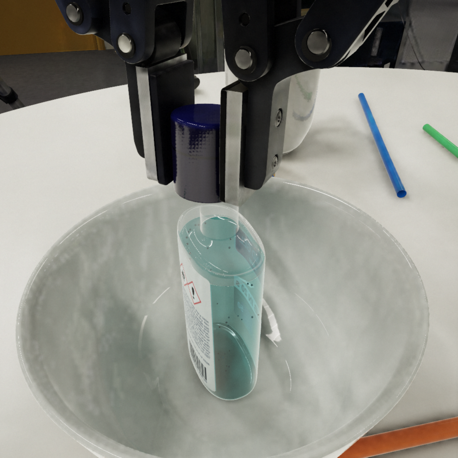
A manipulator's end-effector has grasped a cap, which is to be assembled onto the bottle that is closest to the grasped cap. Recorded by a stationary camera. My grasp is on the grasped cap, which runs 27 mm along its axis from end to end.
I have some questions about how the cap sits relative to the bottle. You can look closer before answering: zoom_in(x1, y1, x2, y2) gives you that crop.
zoom_in(60, 30, 340, 310)
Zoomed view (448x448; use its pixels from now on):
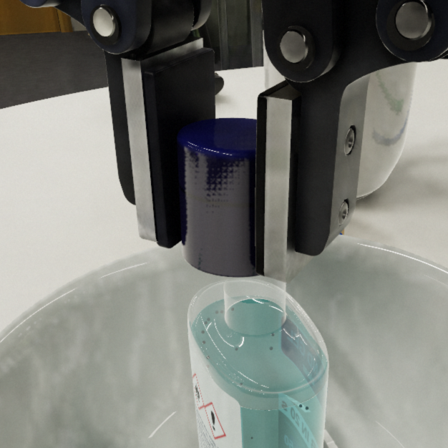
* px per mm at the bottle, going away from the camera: 2.4
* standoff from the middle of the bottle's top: 22.5 mm
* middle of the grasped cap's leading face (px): [236, 252]
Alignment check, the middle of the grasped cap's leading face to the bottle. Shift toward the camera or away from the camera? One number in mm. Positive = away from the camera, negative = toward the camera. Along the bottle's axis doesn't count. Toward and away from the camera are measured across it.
6.4
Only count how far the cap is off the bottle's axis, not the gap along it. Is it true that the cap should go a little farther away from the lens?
Yes
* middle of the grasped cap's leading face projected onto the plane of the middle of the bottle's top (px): [240, 332]
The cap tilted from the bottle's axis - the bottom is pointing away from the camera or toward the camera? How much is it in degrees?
5 deg toward
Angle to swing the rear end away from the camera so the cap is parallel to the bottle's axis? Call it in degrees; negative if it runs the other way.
-5
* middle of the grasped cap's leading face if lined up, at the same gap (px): [252, 237]
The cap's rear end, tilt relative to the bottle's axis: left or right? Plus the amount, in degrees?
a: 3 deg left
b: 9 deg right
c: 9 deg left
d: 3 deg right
d
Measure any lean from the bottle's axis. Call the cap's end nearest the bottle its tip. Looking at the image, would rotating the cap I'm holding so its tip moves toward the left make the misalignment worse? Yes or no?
Yes
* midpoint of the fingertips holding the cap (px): [238, 241]
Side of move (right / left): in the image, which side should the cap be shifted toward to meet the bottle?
Right
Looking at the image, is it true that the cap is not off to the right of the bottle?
Yes
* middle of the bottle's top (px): [254, 316]
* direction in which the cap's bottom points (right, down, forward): [-0.04, 0.85, 0.52]
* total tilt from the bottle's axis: 6 deg
